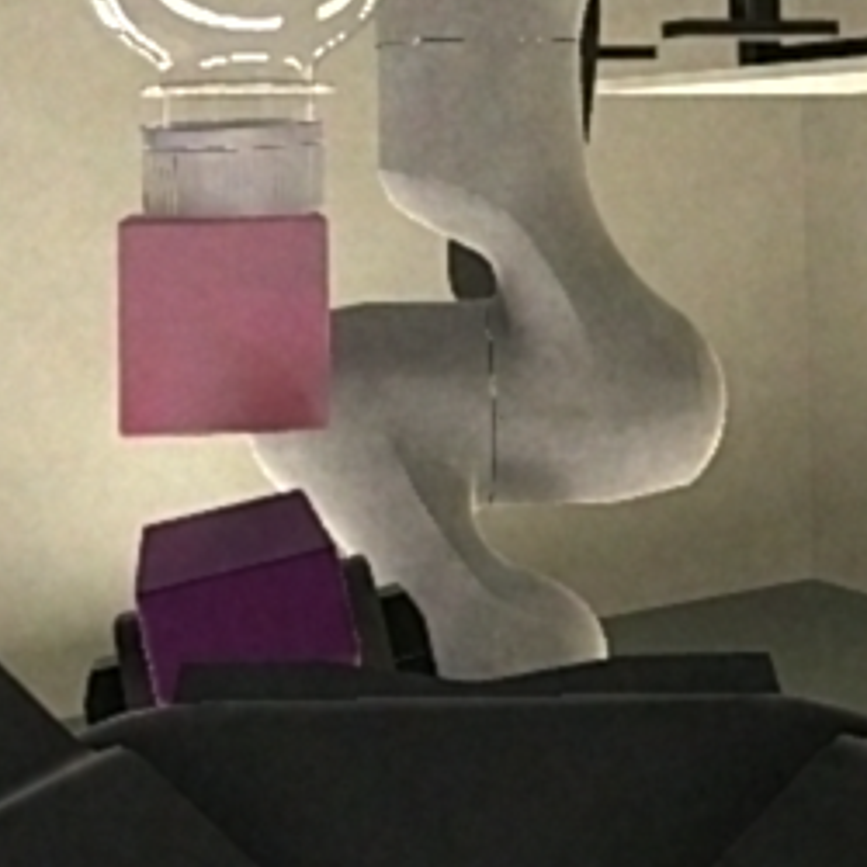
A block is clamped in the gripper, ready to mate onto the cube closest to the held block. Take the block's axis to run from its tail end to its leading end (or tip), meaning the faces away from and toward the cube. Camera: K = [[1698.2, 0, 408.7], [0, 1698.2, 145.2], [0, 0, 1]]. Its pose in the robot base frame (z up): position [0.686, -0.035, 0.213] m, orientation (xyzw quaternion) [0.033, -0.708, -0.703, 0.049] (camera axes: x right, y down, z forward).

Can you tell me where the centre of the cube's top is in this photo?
[223, 419]

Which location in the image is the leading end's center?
[228, 534]

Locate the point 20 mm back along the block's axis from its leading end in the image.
[253, 651]

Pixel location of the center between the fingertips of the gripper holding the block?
[250, 628]

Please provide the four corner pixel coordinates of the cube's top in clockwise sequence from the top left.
[126, 408], [318, 400], [332, 432], [115, 441]

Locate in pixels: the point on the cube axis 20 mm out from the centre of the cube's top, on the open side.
[226, 538]

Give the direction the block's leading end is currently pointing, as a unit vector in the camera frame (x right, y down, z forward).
[-0.21, -0.98, 0.02]

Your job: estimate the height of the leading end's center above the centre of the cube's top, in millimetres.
19 mm

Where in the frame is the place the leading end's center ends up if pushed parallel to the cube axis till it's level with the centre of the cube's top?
[225, 419]

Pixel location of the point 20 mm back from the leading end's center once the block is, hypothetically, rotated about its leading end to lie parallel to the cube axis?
[230, 653]

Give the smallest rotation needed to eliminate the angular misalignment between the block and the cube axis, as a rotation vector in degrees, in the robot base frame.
[-2, 11, 0]

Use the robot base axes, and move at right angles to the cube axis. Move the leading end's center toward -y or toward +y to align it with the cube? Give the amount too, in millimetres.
Can't tell exactly from this view: probably between 9 mm -y and 7 mm +y. I'd look again from closer, or from another side.

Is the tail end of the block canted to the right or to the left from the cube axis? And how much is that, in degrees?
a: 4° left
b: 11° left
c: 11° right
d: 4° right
c

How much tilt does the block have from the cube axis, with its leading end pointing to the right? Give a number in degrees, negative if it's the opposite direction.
-11

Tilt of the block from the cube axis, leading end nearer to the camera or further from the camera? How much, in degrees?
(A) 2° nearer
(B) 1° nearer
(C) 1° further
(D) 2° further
D

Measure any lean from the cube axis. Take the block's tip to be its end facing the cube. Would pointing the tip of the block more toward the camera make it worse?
No

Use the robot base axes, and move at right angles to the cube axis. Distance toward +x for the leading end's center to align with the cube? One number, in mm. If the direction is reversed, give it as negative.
0

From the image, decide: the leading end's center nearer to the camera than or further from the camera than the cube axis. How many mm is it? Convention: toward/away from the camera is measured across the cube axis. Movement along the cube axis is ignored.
Can't tell exactly from this view: somewhere between 13 mm nearer and 3 mm further. A closer look or another angle would help.

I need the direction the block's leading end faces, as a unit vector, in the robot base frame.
[0.19, 0.04, -0.98]

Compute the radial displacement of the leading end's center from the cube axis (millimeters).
0 mm
